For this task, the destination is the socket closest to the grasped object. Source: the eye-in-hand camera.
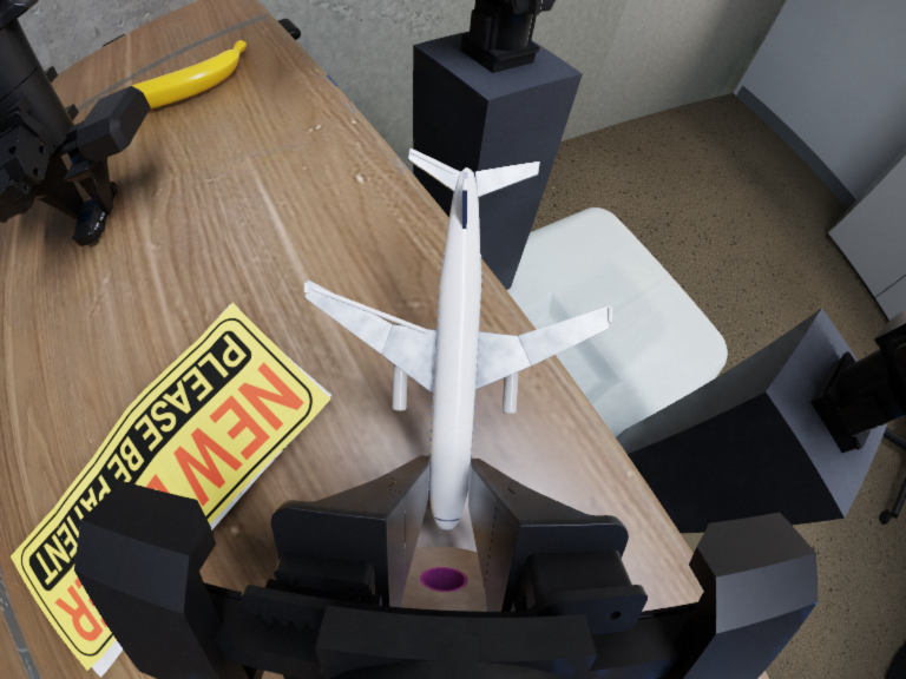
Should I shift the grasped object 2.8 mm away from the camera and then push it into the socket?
No. Tilt the grasped object's rear end 3.3 deg towards the camera, pivoting on its leading end. Then make that move, and guide it straight in.
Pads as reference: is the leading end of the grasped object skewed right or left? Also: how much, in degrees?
0.6 deg right
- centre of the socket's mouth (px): (443, 578)
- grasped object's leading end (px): (445, 529)
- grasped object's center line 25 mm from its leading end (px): (448, 470)
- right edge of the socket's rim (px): (464, 580)
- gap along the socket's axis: 25.8 mm
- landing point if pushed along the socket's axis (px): (442, 582)
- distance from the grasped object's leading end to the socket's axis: 2.8 mm
